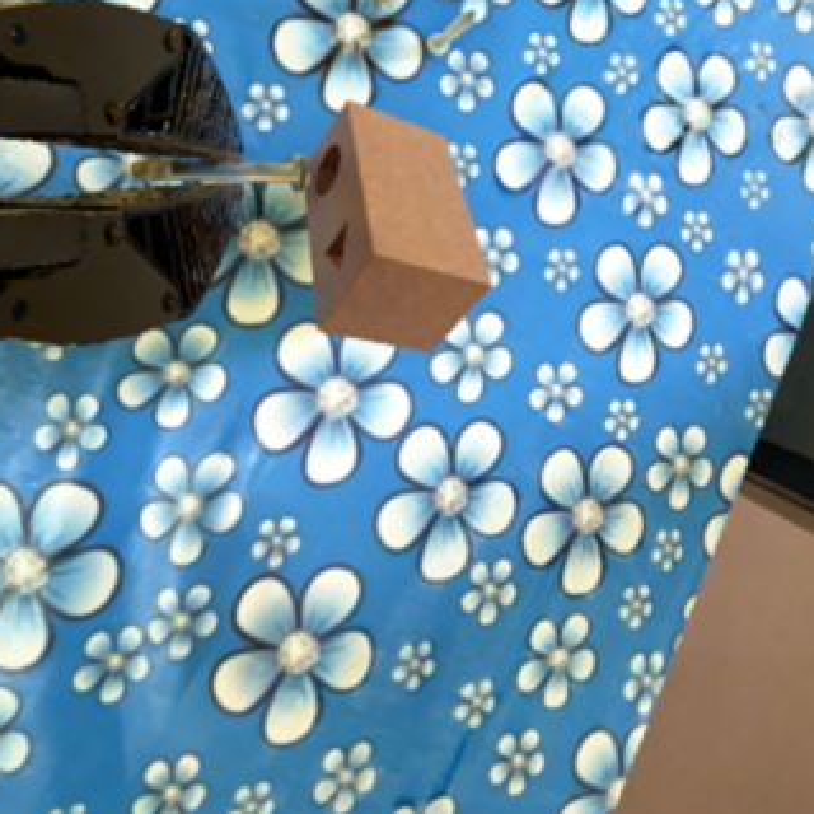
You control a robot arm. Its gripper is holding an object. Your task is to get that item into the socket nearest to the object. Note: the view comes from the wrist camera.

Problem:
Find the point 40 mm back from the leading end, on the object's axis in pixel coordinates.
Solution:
[164, 170]
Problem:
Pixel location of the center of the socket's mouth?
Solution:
[327, 170]
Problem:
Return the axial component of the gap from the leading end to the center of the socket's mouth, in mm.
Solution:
3 mm
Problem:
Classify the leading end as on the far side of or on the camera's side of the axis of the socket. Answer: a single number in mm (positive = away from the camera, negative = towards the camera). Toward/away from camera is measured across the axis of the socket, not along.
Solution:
8
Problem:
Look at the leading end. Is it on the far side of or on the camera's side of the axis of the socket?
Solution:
Far side
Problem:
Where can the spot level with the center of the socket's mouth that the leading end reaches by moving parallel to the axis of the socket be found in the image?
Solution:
[316, 176]
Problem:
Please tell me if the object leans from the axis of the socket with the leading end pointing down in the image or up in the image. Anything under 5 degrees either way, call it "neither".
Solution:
Up
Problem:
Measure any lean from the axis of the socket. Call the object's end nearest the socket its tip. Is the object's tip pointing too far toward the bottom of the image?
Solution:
No
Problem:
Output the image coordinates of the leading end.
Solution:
[306, 173]
